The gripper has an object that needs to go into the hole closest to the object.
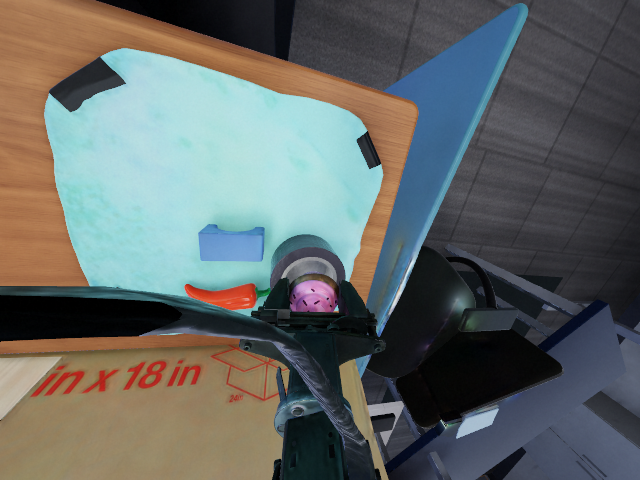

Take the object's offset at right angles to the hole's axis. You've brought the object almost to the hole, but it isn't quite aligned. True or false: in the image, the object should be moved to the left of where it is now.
True

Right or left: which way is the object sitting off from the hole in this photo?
right

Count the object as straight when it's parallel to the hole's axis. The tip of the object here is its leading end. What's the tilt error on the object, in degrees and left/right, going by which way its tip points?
9° right

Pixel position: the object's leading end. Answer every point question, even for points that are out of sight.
(313, 282)

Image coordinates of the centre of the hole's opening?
(309, 282)

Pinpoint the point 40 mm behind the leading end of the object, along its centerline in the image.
(313, 308)

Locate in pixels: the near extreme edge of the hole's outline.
(302, 261)

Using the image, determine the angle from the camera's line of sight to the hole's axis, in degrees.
34°

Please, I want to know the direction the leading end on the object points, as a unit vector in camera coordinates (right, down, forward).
[-0.04, -0.37, 0.93]

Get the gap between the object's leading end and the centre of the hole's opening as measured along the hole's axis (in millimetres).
2.6 mm

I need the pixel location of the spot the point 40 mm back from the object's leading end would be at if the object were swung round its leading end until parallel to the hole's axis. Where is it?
(320, 307)

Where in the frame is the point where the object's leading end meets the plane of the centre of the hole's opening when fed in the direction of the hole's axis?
(312, 281)
